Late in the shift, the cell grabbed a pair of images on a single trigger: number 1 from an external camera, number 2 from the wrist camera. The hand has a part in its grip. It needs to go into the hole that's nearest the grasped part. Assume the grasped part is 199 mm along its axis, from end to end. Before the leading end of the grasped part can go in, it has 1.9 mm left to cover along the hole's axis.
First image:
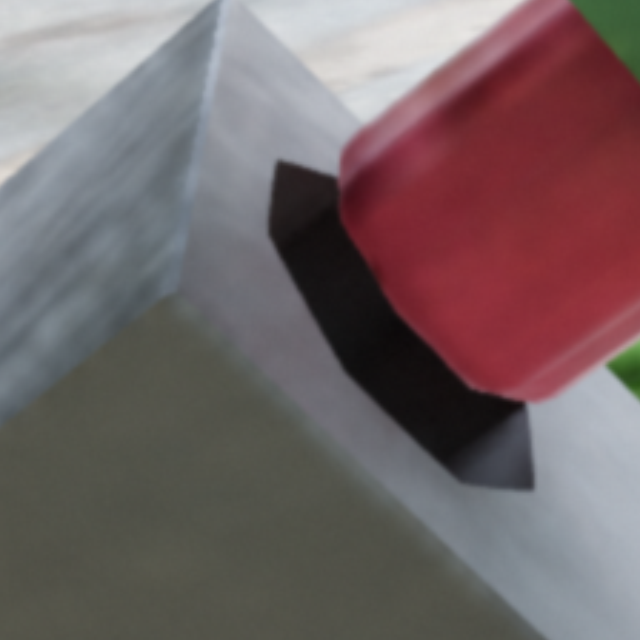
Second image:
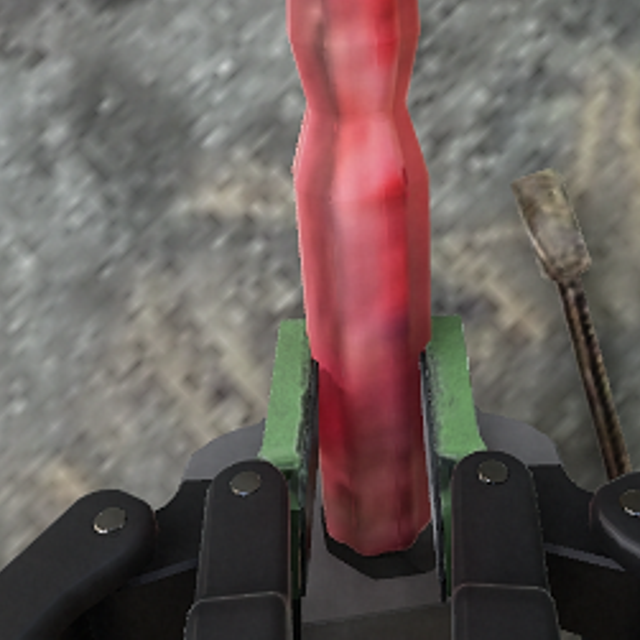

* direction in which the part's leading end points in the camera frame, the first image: [-0.72, 0.58, 0.38]
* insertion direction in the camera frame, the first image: [-0.69, 0.57, 0.44]
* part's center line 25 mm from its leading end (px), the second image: (372, 424)
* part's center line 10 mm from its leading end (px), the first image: (530, 207)
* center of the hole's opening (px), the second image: (388, 519)
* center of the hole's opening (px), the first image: (404, 323)
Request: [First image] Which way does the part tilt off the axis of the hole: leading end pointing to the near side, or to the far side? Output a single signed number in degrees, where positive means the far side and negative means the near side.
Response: -3.7
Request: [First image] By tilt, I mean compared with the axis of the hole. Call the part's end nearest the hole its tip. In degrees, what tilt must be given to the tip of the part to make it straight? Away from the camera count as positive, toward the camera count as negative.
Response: +3.7°
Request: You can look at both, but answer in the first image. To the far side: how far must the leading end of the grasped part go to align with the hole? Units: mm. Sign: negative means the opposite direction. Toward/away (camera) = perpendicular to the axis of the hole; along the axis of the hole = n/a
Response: -2.0
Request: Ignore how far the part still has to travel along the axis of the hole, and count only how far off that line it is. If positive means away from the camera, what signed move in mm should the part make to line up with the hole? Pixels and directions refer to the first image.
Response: -2.0 mm
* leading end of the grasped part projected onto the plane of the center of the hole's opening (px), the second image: (378, 522)
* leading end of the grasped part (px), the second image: (378, 516)
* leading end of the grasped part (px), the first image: (421, 289)
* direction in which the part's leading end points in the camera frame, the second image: [0.06, 0.91, 0.41]
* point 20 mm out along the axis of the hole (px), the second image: (390, 449)
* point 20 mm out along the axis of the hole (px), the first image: (626, 159)
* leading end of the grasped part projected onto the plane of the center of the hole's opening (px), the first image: (401, 304)
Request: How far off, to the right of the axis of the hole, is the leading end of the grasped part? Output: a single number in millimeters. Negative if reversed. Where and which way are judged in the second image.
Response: -2.2
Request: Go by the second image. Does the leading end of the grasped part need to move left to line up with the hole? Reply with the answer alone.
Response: no
